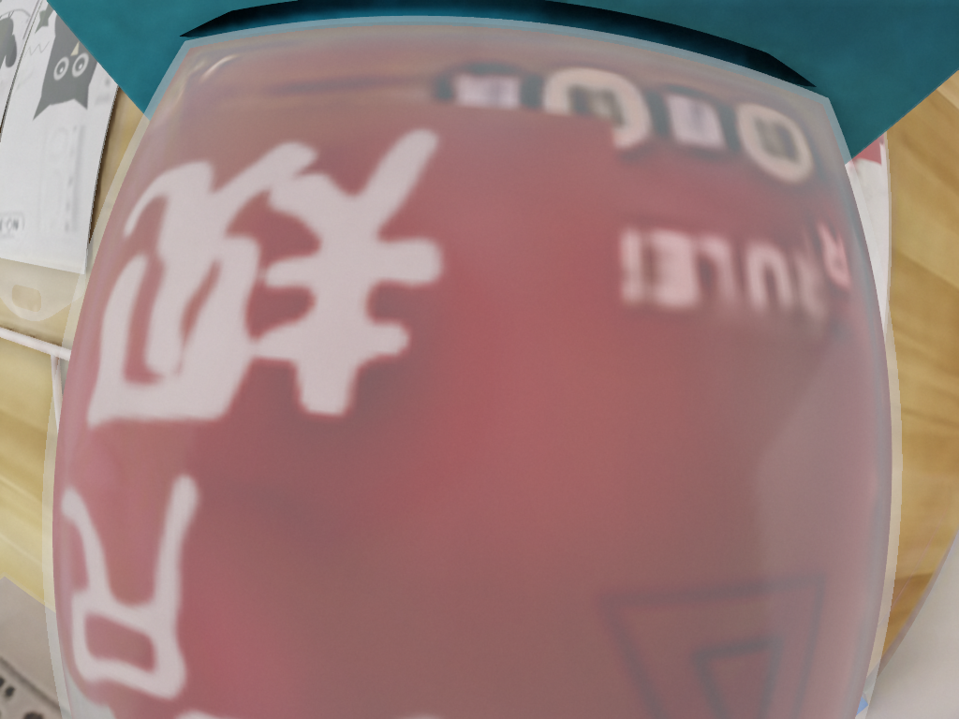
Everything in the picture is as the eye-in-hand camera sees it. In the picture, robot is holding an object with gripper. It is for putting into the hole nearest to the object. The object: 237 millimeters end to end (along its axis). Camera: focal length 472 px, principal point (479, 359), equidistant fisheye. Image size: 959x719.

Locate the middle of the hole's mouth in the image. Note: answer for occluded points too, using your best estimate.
(501, 10)
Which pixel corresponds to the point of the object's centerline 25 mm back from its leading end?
(506, 194)
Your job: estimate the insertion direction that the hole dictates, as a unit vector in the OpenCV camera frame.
[0.08, -0.98, 0.17]
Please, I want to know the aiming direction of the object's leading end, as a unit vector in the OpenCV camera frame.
[0.07, -0.97, 0.22]
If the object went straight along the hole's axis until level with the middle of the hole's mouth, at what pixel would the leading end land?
(515, 10)
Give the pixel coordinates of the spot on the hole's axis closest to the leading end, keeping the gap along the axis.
(500, 18)
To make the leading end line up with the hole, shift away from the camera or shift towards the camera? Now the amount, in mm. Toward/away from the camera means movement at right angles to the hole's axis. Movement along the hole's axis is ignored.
0.2 mm away
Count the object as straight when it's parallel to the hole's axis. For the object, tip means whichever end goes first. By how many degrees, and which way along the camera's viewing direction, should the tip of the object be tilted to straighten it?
3° toward the camera
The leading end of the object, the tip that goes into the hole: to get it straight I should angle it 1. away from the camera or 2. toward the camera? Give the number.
2
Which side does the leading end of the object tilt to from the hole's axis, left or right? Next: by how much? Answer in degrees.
0°
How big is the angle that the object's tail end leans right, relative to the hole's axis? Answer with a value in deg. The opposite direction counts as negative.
0
